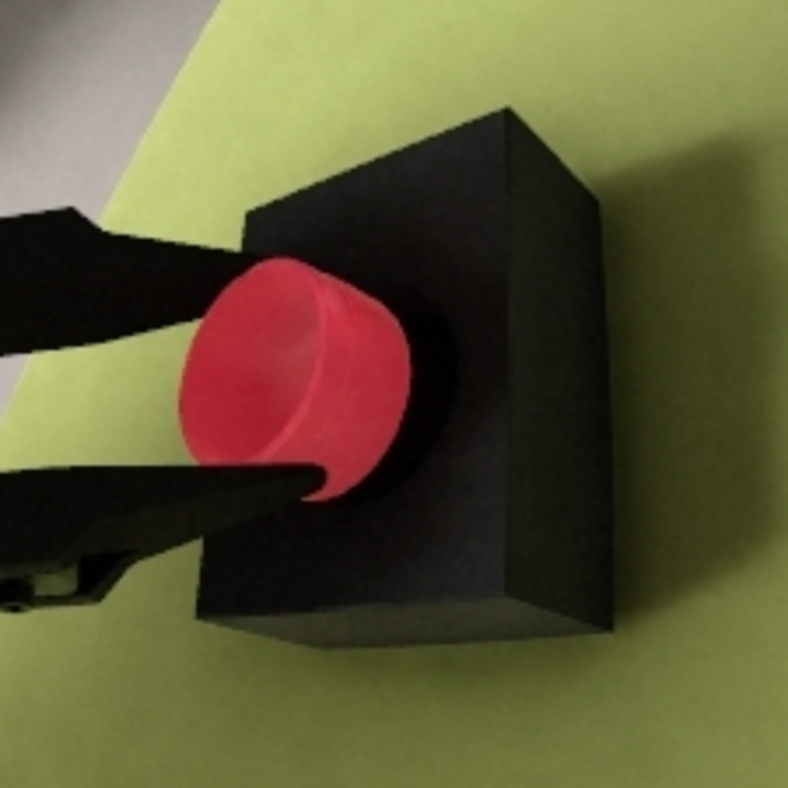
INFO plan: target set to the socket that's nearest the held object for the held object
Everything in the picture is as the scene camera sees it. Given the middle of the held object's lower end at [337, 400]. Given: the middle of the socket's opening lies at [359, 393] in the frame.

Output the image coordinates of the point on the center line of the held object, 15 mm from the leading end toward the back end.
[263, 369]
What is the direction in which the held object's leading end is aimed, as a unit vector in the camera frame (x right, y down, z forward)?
[0.70, 0.32, 0.64]
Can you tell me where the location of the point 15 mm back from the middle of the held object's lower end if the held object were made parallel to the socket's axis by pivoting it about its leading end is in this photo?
[269, 365]
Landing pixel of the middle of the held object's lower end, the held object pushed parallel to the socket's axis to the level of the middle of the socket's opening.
[343, 403]
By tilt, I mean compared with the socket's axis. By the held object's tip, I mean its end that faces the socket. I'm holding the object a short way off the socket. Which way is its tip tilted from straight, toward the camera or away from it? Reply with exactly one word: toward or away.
toward
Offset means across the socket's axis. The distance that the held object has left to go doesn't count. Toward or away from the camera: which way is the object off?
Away from the camera
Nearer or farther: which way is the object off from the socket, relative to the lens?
Farther
